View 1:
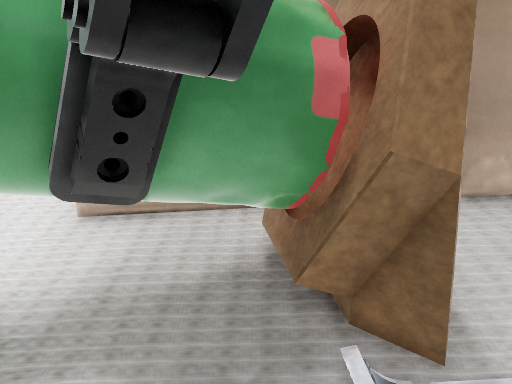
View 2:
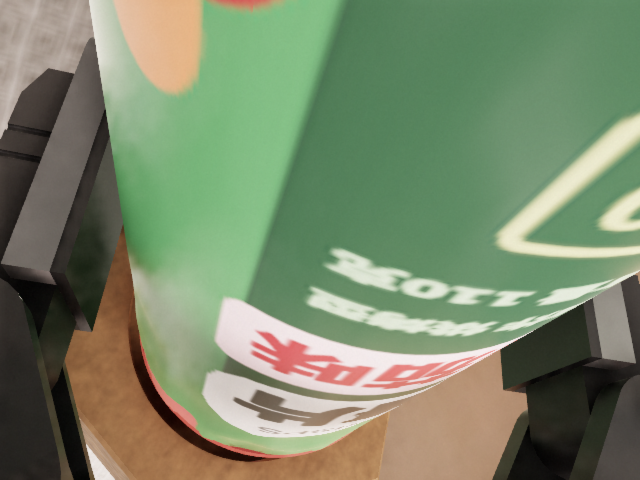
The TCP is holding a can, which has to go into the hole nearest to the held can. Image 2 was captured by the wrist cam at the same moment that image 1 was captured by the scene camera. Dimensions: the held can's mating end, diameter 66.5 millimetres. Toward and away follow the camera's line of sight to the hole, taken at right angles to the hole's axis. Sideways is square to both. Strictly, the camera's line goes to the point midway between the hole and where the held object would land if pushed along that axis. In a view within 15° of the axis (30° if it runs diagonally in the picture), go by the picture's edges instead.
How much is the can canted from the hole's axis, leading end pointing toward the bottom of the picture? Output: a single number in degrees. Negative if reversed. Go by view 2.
12.7
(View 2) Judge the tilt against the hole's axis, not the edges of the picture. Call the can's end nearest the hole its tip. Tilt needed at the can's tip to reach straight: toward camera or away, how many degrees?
Toward, 10.8°
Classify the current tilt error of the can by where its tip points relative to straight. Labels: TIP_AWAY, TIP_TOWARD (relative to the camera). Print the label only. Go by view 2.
TIP_AWAY
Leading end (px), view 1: (293, 106)
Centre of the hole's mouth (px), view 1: (323, 118)
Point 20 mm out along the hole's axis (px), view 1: (267, 99)
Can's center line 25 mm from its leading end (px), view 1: (220, 95)
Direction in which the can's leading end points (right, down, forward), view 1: [0.90, 0.06, 0.43]
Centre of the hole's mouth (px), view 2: (258, 326)
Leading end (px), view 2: (275, 319)
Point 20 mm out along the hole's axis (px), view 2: (291, 309)
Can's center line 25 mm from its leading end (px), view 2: (294, 281)
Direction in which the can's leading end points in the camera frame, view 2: [-0.24, 0.46, 0.86]
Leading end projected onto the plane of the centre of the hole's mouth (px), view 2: (257, 329)
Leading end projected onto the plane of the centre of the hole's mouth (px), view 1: (324, 116)
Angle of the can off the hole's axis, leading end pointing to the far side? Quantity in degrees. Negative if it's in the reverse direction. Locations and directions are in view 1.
13.7
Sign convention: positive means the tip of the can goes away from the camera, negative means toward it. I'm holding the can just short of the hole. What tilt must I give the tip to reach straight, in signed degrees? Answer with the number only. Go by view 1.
-13.7
